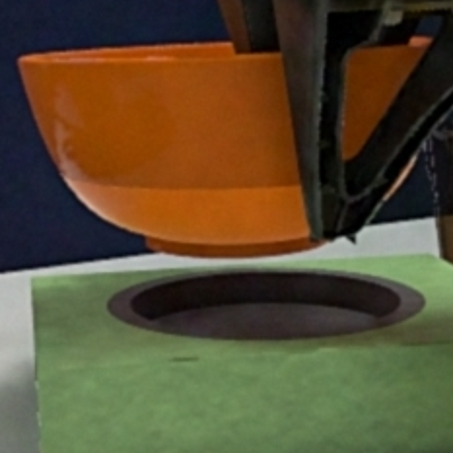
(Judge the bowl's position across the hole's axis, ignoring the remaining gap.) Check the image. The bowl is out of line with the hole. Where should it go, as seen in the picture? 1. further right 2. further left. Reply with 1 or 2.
1
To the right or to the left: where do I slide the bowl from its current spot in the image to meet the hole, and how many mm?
To the right, 7 mm
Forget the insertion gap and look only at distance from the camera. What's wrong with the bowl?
Too close to the camera.
